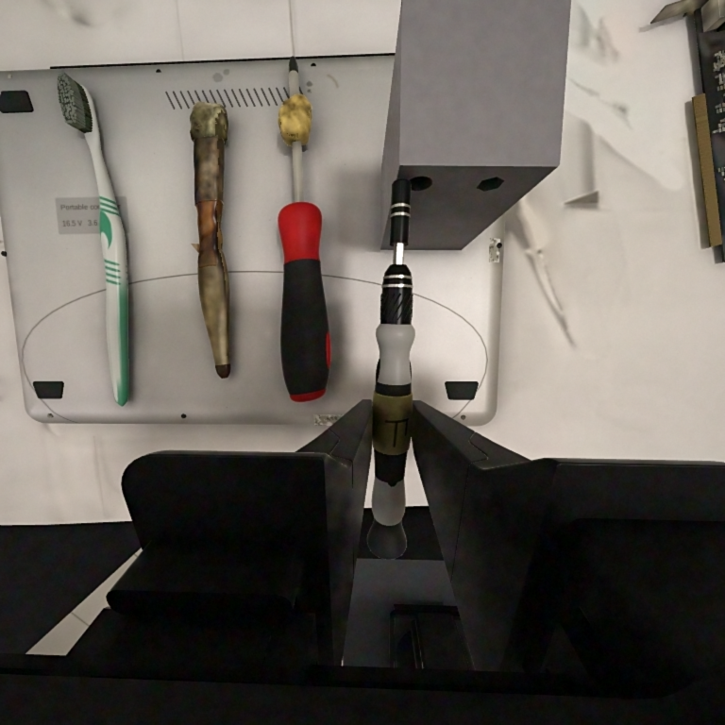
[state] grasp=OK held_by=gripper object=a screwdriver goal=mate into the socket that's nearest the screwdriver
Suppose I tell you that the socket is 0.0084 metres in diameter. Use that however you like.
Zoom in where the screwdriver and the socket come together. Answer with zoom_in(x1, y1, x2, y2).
zoom_in(340, 120, 490, 270)
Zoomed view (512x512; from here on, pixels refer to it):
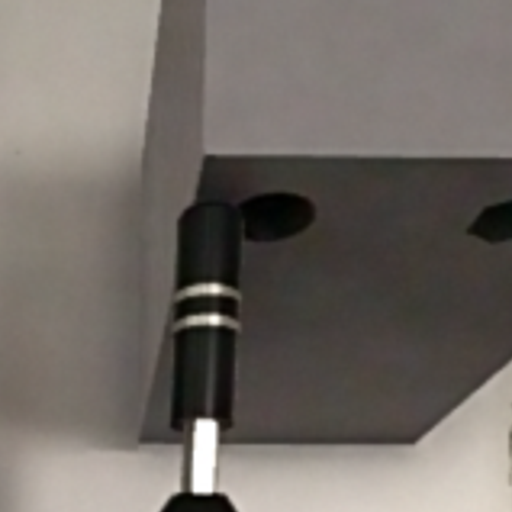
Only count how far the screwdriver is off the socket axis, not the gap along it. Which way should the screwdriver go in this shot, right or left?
It should go right.
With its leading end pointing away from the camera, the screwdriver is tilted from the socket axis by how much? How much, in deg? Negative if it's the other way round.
-4
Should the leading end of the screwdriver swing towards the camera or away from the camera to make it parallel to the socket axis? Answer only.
Away
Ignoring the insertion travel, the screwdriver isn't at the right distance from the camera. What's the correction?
Move it farther from the camera.
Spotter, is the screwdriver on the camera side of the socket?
Yes
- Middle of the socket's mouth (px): [271, 218]
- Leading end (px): [210, 216]
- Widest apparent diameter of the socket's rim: 84 px
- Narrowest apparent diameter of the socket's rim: 45 px
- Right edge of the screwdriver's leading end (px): [244, 214]
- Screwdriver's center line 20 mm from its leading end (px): [201, 430]
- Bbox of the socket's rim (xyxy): [229, 193, 313, 240]
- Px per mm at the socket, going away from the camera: 5.5
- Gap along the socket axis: 1.6 mm
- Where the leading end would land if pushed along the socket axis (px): [210, 199]
